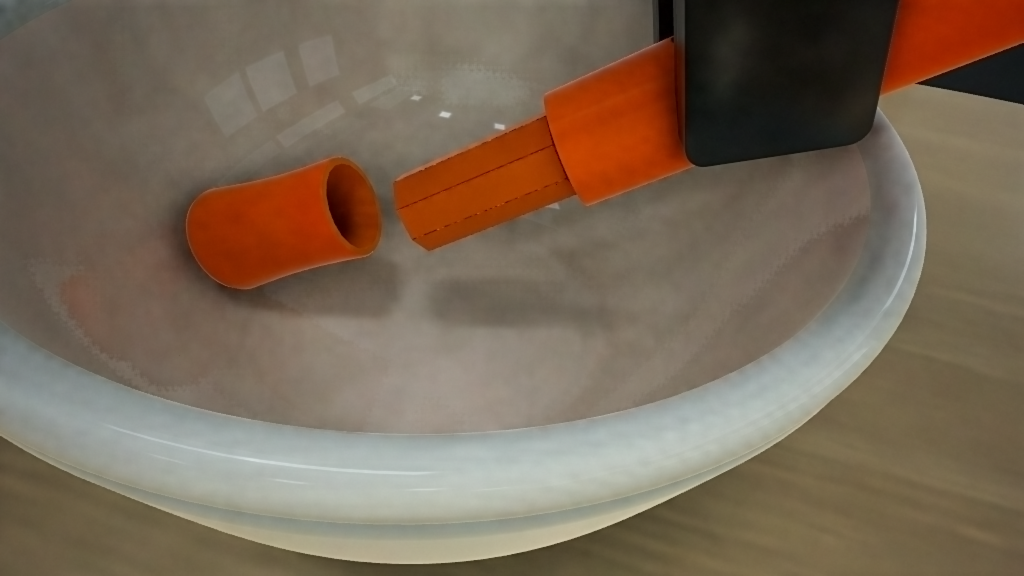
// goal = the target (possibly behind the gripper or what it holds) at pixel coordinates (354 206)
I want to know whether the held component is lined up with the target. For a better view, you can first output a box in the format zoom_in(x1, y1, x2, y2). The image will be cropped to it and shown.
zoom_in(200, 0, 680, 480)
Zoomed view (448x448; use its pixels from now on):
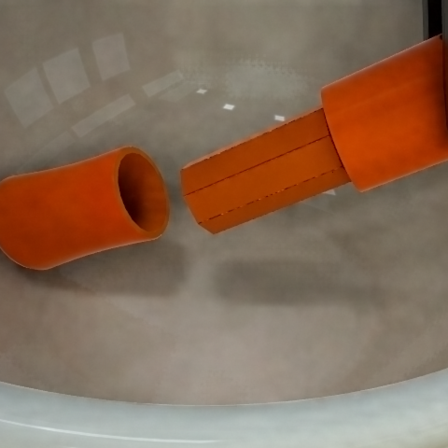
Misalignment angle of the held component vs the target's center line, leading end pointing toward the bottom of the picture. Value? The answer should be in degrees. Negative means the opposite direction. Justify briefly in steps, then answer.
Leading end at (201, 198)
30 mm back along its center line: (360, 133)
If it were straight, that would be at (366, 155)
The difference has a component of 23.4 px toward the top of the picture
At about 6.35 px/mm, that's 23.4 / 6.35 = 3.7 mm
Its rear end leans asin(3.7 / 30) = 7° that way, so its leading end points toward the bottom of the picture
=> 7
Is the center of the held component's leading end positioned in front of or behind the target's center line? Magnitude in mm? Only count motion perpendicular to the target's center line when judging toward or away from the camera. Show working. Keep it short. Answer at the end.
Leading end at (201, 198), target at (143, 192)
Gap along the axis ≈ 11.6 mm
Pushed straight in, it lands at (146, 212)
Its miss has a component of 3.1 px toward the viewer
Scale that way ≈ 2.9 px/mm
Offset = 3.1 / 2.9 = 1.1 mm
=> in front, 1.1 mm
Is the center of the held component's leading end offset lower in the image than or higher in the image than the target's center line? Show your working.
Leading end at (201, 198), target at (143, 192)
Gap along the axis ≈ 11.6 mm
Pushed straight in, it lands at (146, 212)
Its miss has a component of 20.2 px toward the bottom of the picture
Scale that way ≈ 5.51 px/mm
Offset = 20.2 / 5.51 = 3.7 mm
=> lower
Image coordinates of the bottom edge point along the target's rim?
(155, 231)
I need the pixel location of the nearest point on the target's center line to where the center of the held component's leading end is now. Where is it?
(198, 177)
